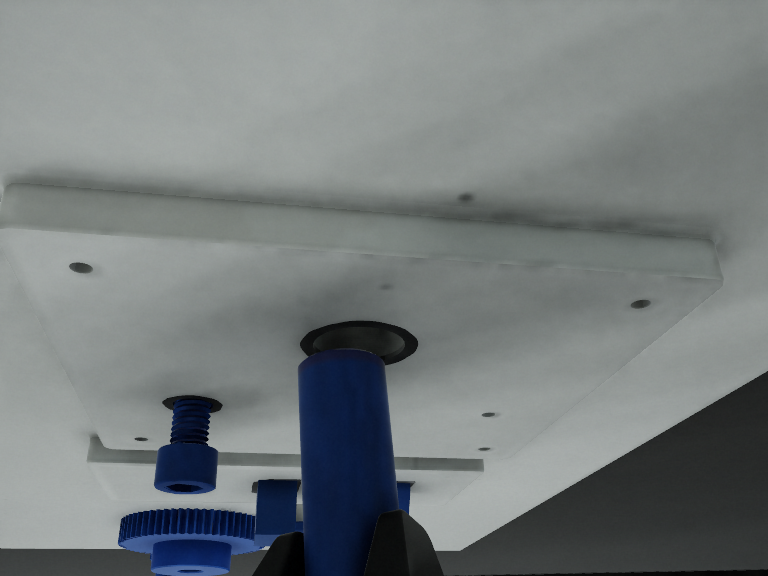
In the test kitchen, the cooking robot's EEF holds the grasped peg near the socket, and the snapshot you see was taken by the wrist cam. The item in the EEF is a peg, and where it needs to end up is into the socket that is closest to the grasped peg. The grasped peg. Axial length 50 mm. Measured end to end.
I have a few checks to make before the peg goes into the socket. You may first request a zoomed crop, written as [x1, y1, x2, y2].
[110, 166, 520, 576]
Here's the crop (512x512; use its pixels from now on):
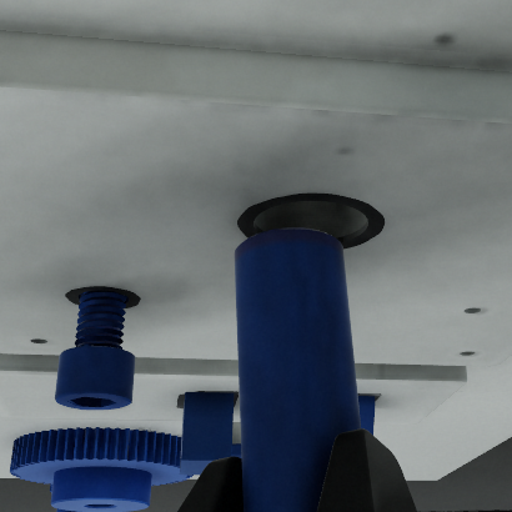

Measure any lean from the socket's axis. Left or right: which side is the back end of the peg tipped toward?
Right

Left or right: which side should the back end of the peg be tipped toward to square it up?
Left

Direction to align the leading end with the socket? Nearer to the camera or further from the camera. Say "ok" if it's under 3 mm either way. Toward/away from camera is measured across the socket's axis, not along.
ok

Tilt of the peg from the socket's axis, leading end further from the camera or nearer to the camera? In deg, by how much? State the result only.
further, 3.2°

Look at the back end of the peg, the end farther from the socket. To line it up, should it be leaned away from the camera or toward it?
Away
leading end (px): (288, 249)
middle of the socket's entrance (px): (311, 224)
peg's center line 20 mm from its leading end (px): (296, 383)
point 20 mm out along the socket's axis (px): (312, 356)
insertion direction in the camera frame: [-0.02, -0.89, 0.46]
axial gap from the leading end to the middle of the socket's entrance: 4.0 mm
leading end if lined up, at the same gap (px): (311, 249)
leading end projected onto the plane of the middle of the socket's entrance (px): (288, 224)
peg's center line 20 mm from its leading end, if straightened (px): (288, 385)
